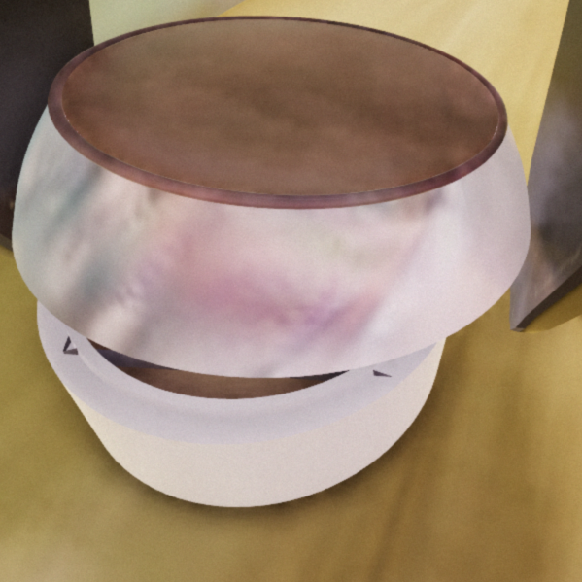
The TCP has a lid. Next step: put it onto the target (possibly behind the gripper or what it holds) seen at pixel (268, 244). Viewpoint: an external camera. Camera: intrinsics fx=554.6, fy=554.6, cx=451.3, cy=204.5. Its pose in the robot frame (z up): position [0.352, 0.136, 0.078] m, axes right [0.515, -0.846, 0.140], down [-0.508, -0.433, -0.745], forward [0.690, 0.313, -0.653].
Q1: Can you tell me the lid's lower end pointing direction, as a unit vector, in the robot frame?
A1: [-0.11, -0.05, -0.99]
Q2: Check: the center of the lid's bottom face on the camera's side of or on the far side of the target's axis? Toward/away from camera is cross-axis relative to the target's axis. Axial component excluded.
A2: Camera's side
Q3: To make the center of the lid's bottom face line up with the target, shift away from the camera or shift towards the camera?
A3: Away
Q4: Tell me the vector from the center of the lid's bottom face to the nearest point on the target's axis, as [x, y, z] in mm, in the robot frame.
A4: [0.4, 9.9, 0.0]
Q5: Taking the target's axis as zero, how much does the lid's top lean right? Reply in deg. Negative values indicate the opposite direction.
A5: 3
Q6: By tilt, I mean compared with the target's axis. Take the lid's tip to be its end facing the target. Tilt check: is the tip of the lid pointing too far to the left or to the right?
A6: left
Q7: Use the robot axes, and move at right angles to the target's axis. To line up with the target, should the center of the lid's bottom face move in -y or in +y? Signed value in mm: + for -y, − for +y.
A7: -10
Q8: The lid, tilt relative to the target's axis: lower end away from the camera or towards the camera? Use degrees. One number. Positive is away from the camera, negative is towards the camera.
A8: -7
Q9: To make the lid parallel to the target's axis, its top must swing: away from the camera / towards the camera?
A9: Towards
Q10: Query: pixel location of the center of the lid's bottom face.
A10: (301, 185)
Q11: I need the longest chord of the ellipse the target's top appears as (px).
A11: 387
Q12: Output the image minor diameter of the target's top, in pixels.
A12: 265
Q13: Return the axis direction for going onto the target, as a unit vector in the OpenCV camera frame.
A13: [-0.14, 0.74, 0.65]
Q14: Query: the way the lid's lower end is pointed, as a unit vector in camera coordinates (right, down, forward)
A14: [-0.15, 0.82, 0.55]
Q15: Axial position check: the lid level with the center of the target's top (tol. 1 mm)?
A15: No
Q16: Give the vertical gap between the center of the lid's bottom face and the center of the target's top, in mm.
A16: 20
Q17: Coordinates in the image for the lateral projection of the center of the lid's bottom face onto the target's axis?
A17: (258, 159)
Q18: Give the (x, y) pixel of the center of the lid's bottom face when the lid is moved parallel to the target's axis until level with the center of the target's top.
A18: (305, 269)
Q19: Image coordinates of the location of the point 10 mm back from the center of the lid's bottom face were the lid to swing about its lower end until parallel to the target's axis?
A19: (299, 134)
